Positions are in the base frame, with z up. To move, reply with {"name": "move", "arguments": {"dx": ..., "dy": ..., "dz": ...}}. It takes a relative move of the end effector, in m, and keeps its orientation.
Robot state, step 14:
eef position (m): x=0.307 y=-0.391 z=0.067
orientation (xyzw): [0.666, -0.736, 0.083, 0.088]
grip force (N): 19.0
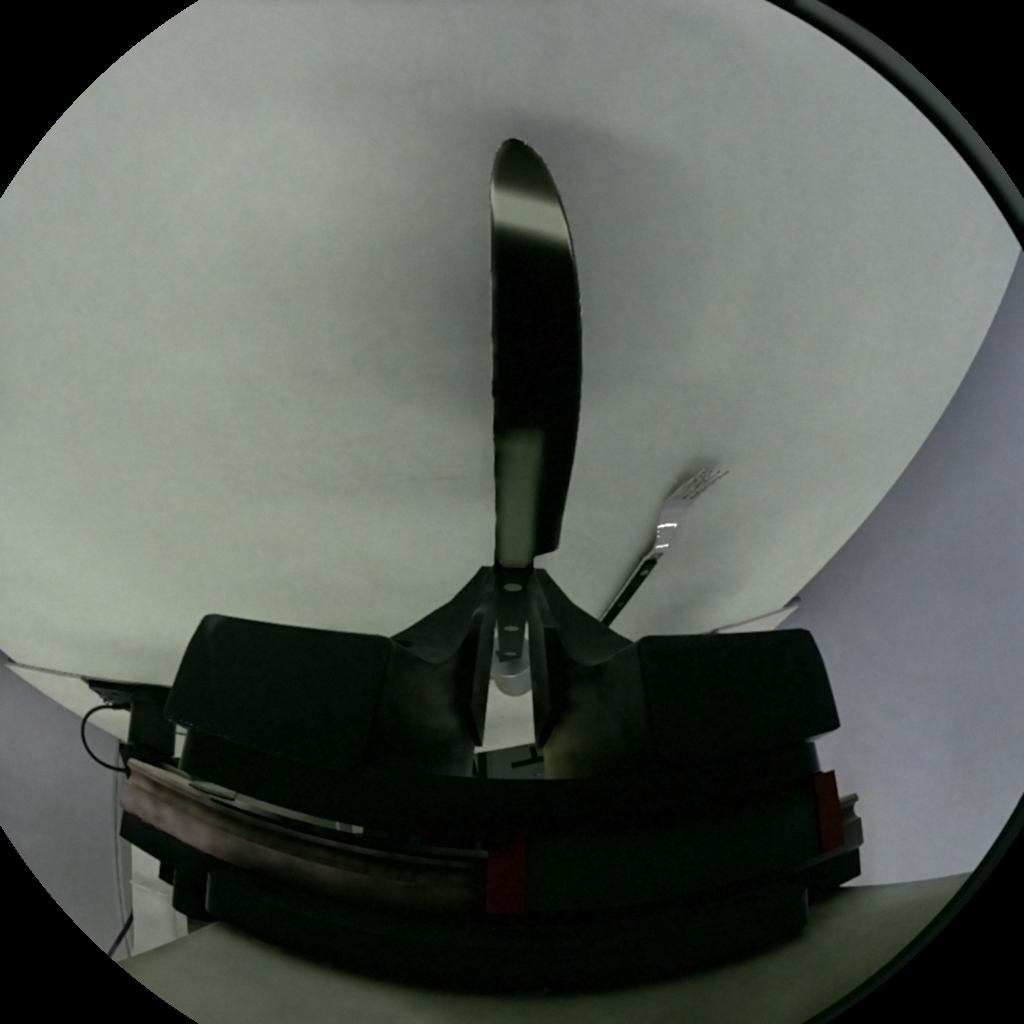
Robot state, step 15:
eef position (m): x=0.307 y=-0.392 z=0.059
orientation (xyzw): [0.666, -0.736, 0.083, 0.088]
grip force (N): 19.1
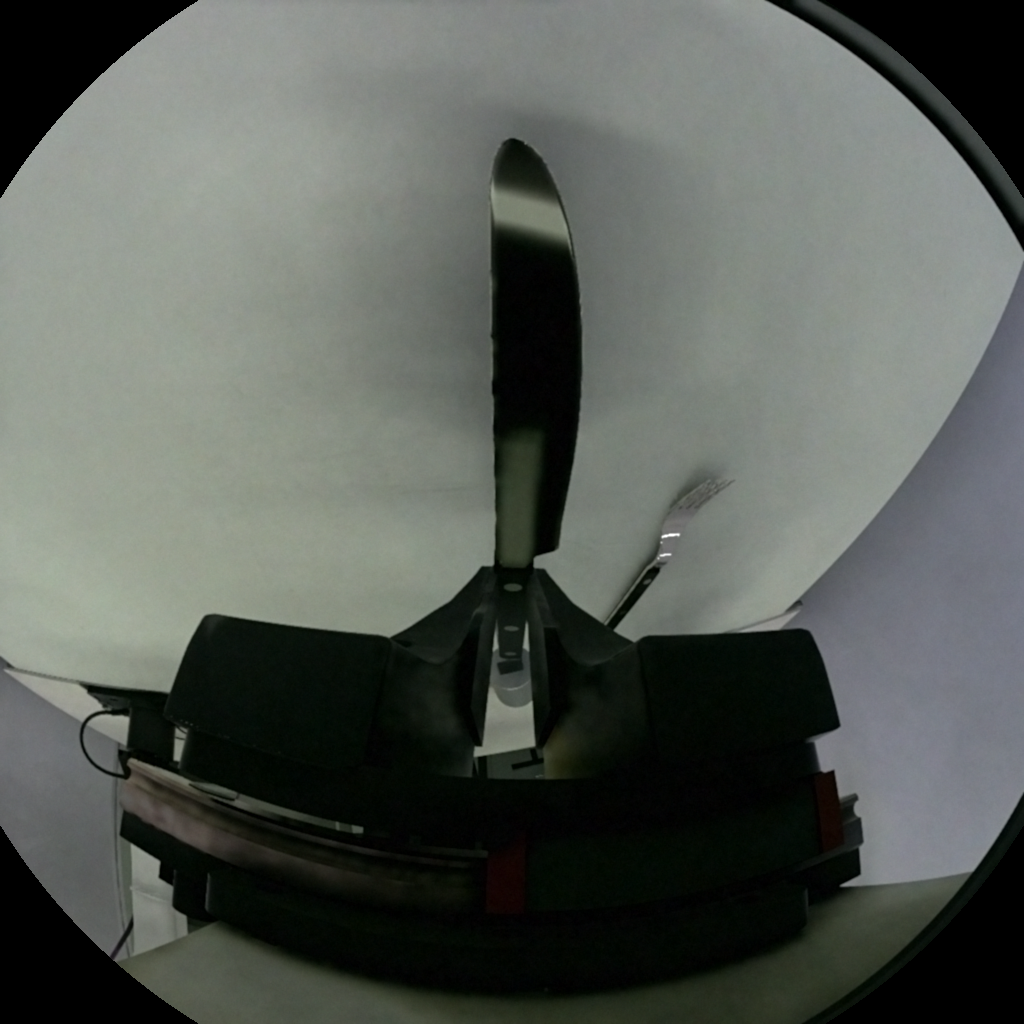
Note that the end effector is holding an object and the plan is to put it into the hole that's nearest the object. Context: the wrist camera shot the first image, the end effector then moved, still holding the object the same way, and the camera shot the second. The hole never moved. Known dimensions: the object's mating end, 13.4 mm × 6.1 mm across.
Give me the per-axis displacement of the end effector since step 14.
x=0.000 y=-0.001 z=-0.008
